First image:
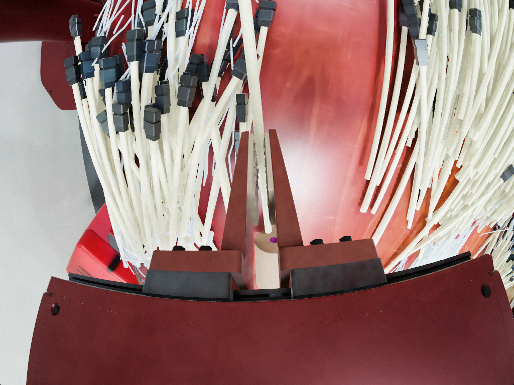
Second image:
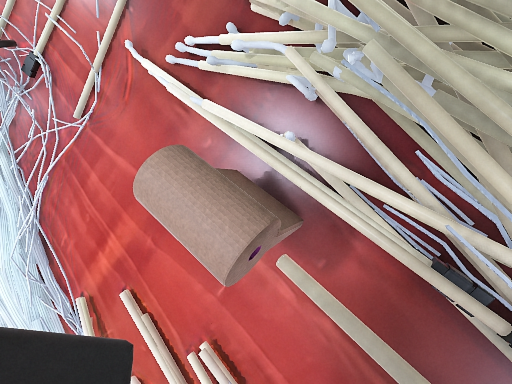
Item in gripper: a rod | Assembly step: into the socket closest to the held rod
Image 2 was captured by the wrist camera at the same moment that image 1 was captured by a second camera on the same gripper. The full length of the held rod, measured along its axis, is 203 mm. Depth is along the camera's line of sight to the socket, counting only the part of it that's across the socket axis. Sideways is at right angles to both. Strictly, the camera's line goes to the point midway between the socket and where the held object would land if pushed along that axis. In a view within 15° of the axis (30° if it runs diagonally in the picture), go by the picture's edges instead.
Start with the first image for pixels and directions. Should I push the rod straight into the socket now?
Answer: Not yet. Tilt the rod's tail end 3° to the right and 15° away from the viewer, pivoting on its leading end. Move the rod 4.3 mm to the right. Then slide it straight in.
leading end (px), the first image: [268, 230]
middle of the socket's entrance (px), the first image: [274, 240]
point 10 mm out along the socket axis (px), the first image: [274, 229]
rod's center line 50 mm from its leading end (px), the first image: [263, 177]
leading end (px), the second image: [281, 260]
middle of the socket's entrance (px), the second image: [254, 253]
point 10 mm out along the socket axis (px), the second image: [277, 272]
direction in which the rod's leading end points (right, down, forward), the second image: [-0.64, -0.50, 0.58]
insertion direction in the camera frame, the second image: [-0.75, -0.57, 0.35]
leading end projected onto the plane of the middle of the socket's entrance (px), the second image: [261, 243]
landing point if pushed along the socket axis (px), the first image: [268, 239]
